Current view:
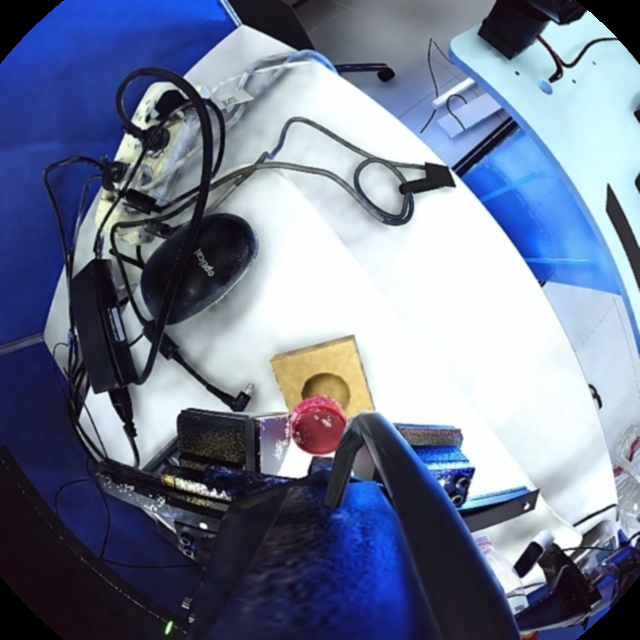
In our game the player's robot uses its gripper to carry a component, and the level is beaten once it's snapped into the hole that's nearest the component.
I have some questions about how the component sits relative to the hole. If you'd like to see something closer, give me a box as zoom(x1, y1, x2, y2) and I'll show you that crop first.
zoom(280, 330, 410, 460)
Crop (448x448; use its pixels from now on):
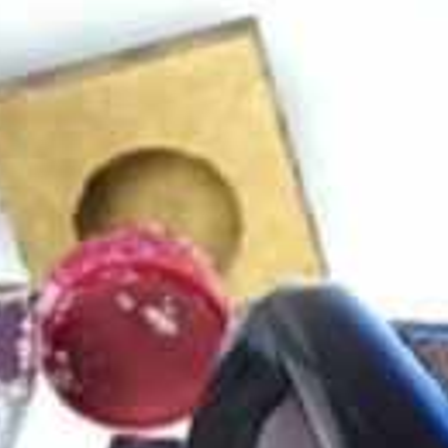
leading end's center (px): (132, 305)
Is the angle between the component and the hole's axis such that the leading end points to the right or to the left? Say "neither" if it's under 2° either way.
left
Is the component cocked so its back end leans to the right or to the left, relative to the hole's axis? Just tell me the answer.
right
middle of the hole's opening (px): (158, 225)
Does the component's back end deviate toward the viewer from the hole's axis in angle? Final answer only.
yes
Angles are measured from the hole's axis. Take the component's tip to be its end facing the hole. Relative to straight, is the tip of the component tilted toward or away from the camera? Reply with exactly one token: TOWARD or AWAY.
AWAY
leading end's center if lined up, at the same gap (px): (134, 304)
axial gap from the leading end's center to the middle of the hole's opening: 31.6 mm
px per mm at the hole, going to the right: 4.9
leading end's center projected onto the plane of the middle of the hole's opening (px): (156, 226)
